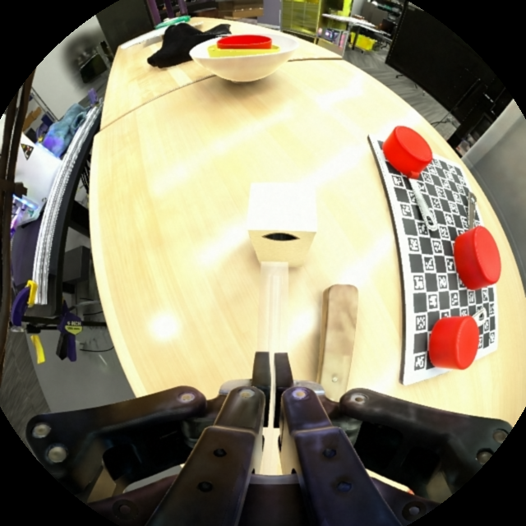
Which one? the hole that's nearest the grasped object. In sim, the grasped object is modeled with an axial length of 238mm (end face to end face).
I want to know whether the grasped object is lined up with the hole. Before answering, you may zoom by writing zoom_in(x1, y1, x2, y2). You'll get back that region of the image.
zoom_in(180, 200, 350, 370)
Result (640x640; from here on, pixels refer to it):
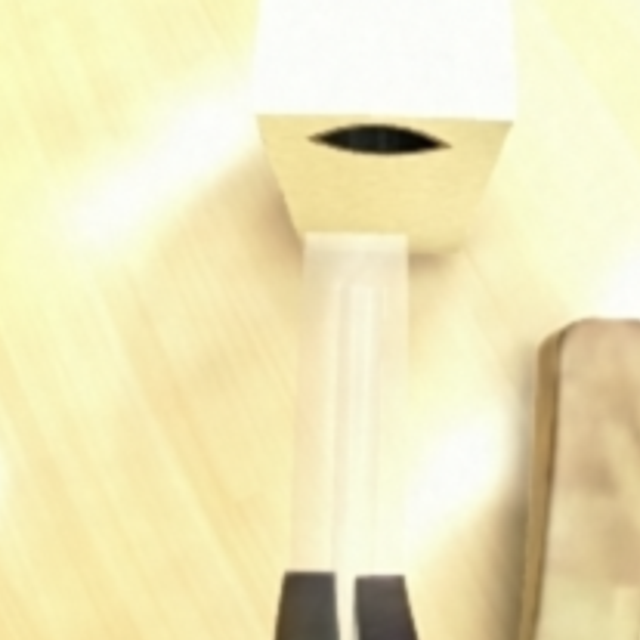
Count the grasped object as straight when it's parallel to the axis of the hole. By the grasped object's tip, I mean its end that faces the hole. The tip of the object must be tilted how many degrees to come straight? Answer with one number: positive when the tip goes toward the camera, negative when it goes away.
-14°
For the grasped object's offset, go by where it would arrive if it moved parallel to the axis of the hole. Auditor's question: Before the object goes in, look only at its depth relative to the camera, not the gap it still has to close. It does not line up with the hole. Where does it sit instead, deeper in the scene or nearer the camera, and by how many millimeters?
Nearer the camera, 5 mm
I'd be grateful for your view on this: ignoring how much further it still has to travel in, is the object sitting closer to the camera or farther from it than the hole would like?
closer
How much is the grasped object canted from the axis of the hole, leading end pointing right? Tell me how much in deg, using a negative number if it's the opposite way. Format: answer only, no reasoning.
-1
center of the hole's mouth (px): [379, 140]
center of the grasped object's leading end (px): [356, 233]
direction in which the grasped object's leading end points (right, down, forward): [0.02, -1.00, 0.01]
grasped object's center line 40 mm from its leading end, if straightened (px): [342, 538]
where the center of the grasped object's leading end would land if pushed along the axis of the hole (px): [359, 126]
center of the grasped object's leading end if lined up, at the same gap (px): [376, 243]
